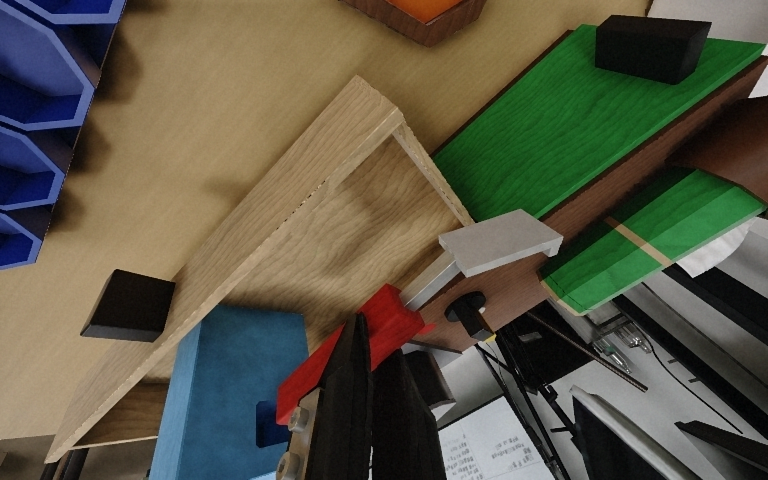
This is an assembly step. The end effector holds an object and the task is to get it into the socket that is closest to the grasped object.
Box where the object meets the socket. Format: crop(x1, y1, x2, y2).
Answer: crop(210, 340, 350, 480)
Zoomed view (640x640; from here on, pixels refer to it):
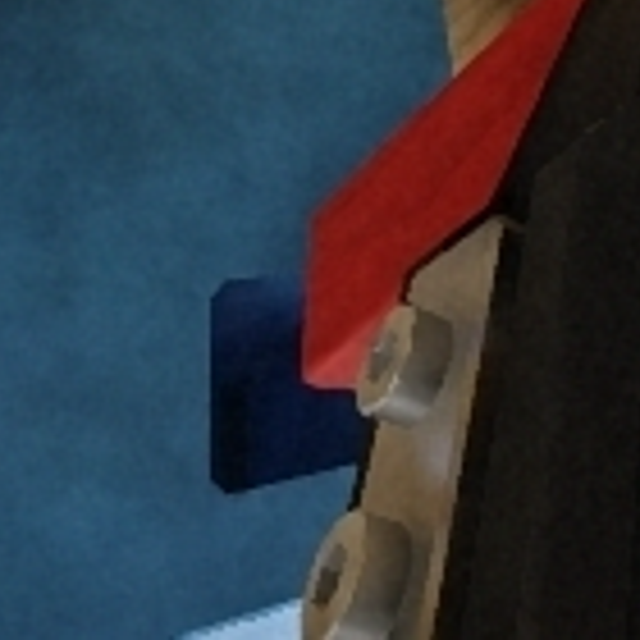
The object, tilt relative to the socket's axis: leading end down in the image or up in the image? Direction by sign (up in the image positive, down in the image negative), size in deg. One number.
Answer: 0
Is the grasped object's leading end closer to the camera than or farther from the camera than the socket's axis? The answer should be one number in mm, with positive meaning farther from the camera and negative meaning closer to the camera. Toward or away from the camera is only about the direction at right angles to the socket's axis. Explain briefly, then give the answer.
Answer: Leading end at (375, 302), socket at (301, 368)
Gap along the axis ≈ 23.8 mm
Pushed straight in, it lands at (272, 394)
Its miss has a component of 38.3 px closer to the camera
Scale that way ≈ 9.37 px/mm
Offset = 38.3 / 9.37 = 4.1 mm
=> -4.1
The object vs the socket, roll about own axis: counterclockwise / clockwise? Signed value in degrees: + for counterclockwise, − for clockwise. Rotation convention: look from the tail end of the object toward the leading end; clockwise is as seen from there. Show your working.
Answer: Across its leading end, its midline runs from (374, 396) to (377, 218)
Matched to the socket, that would run from (386, 396) to (365, 217)
So it's rolled about 9° clockwise
=> -9
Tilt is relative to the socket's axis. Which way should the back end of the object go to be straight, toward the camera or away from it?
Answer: Toward the camera, by 6°.
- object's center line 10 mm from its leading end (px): (429, 253)
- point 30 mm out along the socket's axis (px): (432, 252)
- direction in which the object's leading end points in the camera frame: [-0.67, 0.69, 0.26]
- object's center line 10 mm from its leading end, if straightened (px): (423, 260)
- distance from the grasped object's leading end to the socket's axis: 4.1 mm
